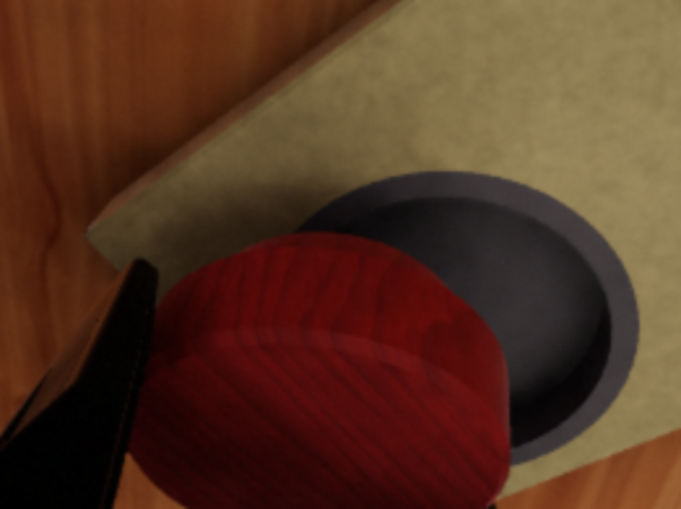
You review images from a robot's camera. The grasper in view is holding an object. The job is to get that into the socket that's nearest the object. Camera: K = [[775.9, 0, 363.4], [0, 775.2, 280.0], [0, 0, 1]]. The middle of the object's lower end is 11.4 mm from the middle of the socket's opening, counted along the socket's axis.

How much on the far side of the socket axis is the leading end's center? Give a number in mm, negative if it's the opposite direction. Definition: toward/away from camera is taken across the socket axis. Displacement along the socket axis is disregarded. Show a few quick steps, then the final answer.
Leading end at (334, 327), socket at (444, 341)
Gap along the axis ≈ 11.4 mm
Pushed straight in, it lands at (342, 291)
Its miss has a component of 35.4 px towards the camera
Scale that way ≈ 4.21 px/mm
Offset = 35.4 / 4.21 = 8.4 mm
Answer: -8.4
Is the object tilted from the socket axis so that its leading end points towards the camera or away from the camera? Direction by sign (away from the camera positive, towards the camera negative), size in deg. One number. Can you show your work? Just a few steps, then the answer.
Leading end at (334, 327)
20 mm back along its center line: (318, 421)
If it were straight, that would be at (315, 403)
The difference has a component of 19.4 px away from the camera
At about 4.66 px/mm, that's 19.4 / 4.66 = 4.2 mm
Its rear end leans asin(4.2 / 20) = 12° that way, so its leading end points towards the camera
Answer: -12
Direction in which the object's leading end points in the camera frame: [0.10, -0.71, 0.70]
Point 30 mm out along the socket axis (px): (438, 454)
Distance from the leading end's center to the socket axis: 22.2 mm
